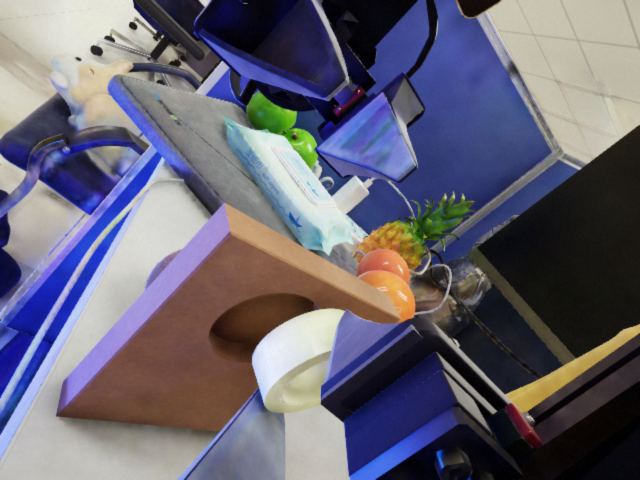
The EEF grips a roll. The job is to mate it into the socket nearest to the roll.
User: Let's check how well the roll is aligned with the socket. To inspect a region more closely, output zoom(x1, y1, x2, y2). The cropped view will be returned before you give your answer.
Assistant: zoom(160, 150, 460, 450)
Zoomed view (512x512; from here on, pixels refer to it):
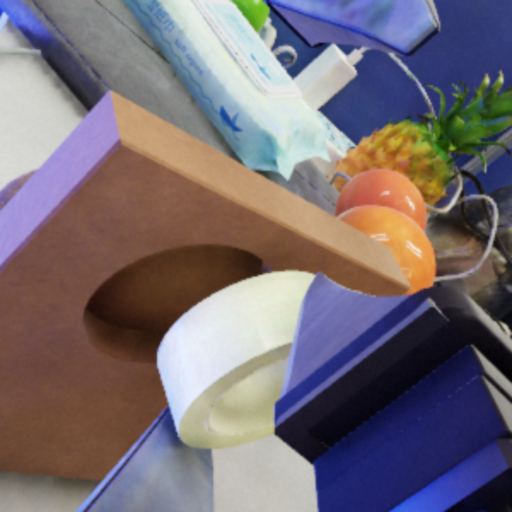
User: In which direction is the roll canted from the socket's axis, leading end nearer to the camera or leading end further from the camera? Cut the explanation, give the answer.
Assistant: Nearer
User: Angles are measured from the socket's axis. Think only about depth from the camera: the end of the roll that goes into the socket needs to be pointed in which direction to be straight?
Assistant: Away from the camera
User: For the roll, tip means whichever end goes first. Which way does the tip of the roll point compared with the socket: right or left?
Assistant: Left
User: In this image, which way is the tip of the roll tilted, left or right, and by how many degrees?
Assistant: Left, 6 degrees
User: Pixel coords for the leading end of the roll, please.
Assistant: (247, 329)
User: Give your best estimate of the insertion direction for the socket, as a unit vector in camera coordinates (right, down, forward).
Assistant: [-0.29, -0.64, 0.71]
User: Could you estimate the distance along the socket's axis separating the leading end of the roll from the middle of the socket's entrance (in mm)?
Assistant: 12.3
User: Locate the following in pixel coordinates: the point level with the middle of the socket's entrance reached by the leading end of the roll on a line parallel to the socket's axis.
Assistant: (234, 290)
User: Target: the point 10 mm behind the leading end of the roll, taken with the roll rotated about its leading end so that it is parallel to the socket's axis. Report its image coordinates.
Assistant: (258, 365)
